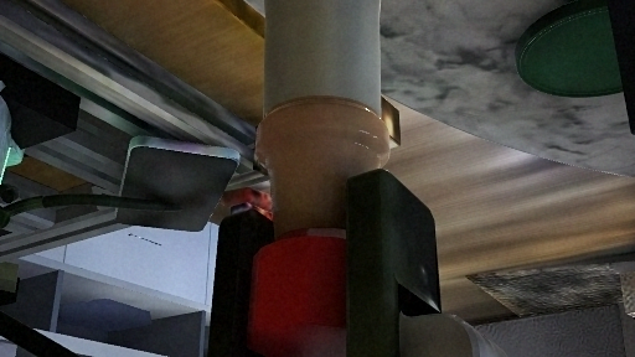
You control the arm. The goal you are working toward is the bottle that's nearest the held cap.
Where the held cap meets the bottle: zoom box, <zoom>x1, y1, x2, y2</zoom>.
<zoom>220, 117, 460, 357</zoom>
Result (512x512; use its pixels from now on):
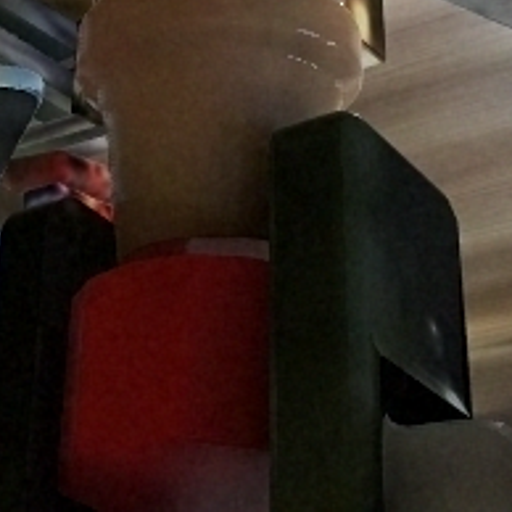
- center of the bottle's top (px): (218, 270)
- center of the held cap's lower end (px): (213, 315)
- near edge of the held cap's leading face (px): (214, 253)
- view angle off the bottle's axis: 72 deg
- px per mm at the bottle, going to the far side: 3.6
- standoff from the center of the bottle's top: 5 mm
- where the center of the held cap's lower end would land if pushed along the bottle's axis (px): (213, 255)
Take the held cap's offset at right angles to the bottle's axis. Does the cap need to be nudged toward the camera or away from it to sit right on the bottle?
Away from it
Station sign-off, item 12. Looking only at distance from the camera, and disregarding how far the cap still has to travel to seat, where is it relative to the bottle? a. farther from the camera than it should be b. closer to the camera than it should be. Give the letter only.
b
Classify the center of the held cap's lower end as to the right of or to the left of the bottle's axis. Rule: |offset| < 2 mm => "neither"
neither
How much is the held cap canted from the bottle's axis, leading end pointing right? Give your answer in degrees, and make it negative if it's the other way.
1
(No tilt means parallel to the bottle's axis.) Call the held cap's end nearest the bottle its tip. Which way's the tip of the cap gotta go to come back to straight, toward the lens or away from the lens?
Toward
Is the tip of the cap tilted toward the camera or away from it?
away
